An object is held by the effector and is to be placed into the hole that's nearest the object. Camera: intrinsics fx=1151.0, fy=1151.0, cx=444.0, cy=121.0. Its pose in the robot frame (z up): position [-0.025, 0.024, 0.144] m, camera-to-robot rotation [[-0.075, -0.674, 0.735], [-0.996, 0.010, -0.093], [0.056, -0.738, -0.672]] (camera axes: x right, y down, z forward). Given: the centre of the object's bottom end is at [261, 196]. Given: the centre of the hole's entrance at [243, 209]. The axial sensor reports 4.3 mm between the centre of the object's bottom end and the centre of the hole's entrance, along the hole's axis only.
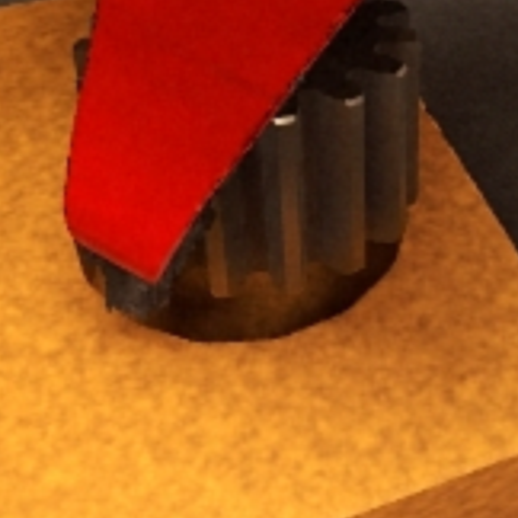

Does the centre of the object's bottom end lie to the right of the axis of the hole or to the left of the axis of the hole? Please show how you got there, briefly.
Leading end at [261, 196], hole at [243, 209]
Gap along the axis ≈ 4.3 mm
Pushed straight in, it lands at [263, 218]
Its miss has a component of 18.8 px to the right
Scale that way ≈ 7.32 px/mm
Offset = 18.8 / 7.32 = 2.6 mm
Final answer: Right

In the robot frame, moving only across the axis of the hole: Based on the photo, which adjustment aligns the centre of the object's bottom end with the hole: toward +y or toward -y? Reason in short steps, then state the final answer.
Move to the right ≈ -2.6 mm, along [0.11, -0.99, 0.00]
Move further from the camera ≈ 2.0 mm, along [0.99, 0.11, 0.00]
y: -2.6 × -0.99 + 2.0 × 0.11 = 2.8 mm
Final answer: +y

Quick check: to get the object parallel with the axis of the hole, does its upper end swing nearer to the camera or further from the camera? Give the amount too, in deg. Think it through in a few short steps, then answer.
If it were straight, the object would be seen about 44° from end-on
It's seen about 54° from end-on
Its upper end leans 54 - 44 = 10° further from the camera, so its leading end points nearer to the camera
Final answer: 10° nearer

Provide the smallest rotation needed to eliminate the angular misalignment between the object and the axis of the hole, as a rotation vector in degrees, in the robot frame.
[1, -10, 0]

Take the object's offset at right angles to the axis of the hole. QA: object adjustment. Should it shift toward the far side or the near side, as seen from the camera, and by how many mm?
Far side, 2.0 mm

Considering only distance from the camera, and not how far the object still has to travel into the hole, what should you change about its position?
Move it farther from the camera

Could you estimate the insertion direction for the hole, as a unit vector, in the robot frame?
[0.00, 0.00, -1.00]

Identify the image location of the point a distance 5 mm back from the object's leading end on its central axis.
[259, 166]

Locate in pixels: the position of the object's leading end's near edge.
[271, 298]

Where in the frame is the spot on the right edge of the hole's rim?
[406, 194]

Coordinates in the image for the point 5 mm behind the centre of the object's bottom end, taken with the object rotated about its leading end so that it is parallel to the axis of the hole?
[259, 170]

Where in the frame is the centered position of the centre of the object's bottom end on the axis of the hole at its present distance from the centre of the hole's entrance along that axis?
[241, 187]
